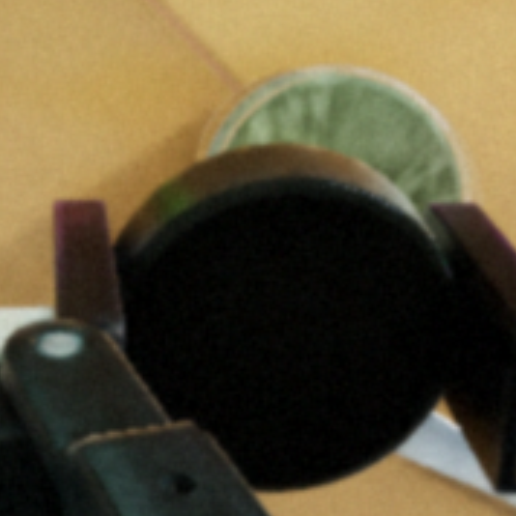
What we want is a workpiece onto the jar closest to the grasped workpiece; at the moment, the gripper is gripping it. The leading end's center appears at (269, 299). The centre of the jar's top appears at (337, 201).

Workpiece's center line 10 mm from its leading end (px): (282, 337)
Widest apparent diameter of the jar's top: 241 px
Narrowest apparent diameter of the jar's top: 233 px
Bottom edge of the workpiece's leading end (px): (259, 442)
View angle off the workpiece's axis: 30°
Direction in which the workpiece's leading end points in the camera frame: [-0.04, -0.36, 0.93]
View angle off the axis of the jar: 8°

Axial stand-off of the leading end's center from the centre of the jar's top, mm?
Can't tell exactly from nearly end-on: about 17 to 38 mm. A side view would help.
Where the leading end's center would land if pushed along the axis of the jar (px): (257, 268)
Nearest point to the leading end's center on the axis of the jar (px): (363, 220)

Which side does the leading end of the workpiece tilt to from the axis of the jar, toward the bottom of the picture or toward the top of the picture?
Up

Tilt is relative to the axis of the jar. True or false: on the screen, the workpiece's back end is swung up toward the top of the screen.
False

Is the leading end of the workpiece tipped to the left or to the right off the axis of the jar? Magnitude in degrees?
Left, 6°

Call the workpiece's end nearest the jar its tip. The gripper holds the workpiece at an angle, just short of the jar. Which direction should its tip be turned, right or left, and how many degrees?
Right, 6 degrees

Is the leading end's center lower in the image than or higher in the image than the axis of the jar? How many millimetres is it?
Lower, 10.7 mm

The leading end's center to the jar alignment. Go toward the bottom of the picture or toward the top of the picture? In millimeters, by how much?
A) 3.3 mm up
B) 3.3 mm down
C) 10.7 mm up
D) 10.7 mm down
C
